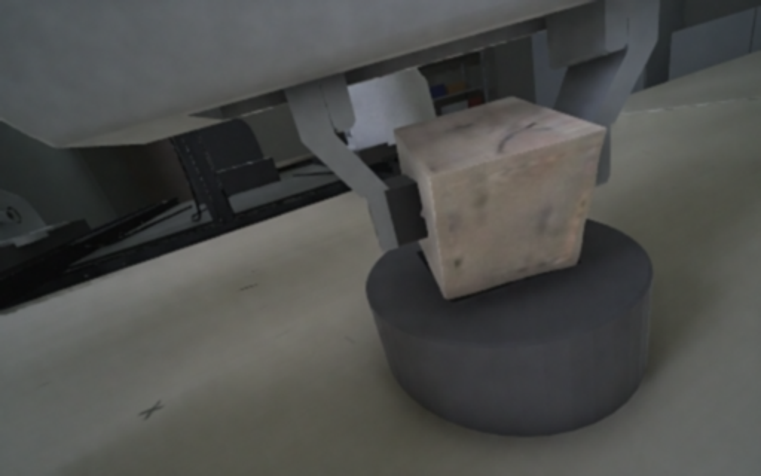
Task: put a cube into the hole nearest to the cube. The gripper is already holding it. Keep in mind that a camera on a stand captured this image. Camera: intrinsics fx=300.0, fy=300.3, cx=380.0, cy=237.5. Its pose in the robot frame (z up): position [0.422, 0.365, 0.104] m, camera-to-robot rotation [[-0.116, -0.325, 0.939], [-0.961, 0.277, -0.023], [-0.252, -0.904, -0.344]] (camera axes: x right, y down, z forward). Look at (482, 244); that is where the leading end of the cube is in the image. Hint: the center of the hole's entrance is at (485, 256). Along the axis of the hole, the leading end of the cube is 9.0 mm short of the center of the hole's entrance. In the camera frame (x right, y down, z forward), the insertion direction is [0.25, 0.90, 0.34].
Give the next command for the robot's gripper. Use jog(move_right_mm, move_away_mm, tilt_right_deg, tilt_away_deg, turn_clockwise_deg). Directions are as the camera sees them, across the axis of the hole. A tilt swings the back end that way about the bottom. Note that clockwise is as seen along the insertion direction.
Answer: jog(0.4, 8.4, -5, 14, -3)

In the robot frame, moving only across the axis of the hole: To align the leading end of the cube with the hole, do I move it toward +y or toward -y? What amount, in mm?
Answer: -y, 3 mm

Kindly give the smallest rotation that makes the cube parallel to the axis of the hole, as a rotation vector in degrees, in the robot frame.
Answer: [0, 15, 0]

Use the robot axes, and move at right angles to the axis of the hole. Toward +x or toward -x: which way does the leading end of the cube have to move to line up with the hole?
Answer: +x

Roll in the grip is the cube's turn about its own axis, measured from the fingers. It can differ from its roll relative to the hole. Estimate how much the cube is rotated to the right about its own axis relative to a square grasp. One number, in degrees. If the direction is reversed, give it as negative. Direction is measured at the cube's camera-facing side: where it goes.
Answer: -2

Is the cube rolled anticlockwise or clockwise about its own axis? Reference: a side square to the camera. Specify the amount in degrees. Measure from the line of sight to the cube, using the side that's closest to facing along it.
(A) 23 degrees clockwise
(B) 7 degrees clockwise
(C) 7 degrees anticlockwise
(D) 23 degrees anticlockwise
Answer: D

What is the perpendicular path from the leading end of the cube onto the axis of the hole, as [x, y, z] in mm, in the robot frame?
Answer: [7.7, -3.4, 0.0]

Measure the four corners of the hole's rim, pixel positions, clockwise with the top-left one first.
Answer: (416, 252), (507, 224), (582, 262), (452, 303)

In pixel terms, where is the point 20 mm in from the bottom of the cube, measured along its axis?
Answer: (480, 193)

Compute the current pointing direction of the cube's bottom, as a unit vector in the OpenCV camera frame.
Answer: [0.22, 0.79, 0.58]

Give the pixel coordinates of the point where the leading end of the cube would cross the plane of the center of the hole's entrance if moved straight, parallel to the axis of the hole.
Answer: (485, 267)
